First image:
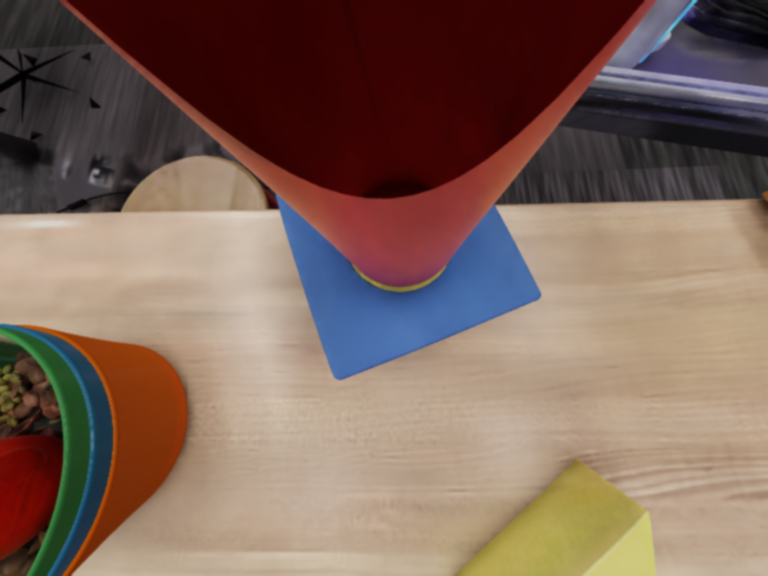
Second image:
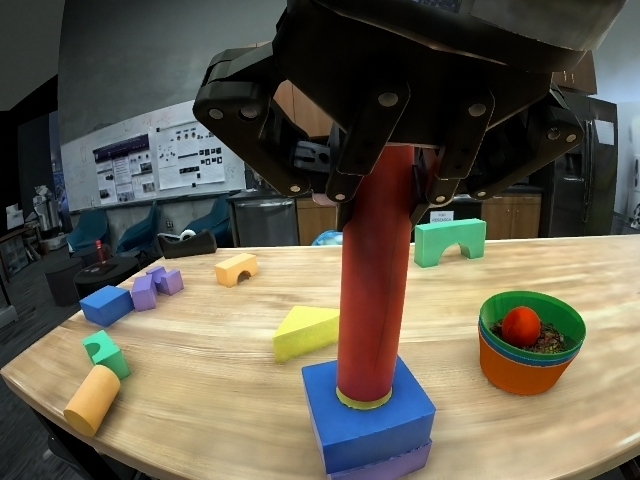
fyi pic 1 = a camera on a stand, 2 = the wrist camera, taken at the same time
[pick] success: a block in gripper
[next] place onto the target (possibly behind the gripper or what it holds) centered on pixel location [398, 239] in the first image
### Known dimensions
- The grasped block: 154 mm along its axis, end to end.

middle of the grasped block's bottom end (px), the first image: (399, 232)
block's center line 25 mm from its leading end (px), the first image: (395, 189)
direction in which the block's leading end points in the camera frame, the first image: [0.10, 0.15, 0.98]
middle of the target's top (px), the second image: (364, 388)
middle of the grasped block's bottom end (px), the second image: (364, 383)
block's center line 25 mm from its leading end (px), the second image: (367, 354)
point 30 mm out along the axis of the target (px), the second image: (364, 355)
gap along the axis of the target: 5.5 mm
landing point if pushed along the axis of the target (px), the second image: (364, 388)
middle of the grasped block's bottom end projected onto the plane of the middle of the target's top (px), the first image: (398, 239)
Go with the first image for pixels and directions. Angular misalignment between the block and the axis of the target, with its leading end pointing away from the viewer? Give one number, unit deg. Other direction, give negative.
3.2
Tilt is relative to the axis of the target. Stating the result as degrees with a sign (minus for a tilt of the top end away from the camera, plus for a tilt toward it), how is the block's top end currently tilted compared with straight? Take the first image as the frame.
+3.2°
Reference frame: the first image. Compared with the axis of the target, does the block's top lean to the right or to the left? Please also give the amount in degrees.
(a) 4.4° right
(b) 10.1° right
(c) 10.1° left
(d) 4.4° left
d
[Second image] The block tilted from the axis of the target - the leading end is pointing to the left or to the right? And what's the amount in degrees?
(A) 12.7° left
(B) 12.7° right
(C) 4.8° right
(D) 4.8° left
D
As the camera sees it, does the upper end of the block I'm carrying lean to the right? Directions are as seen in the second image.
Yes
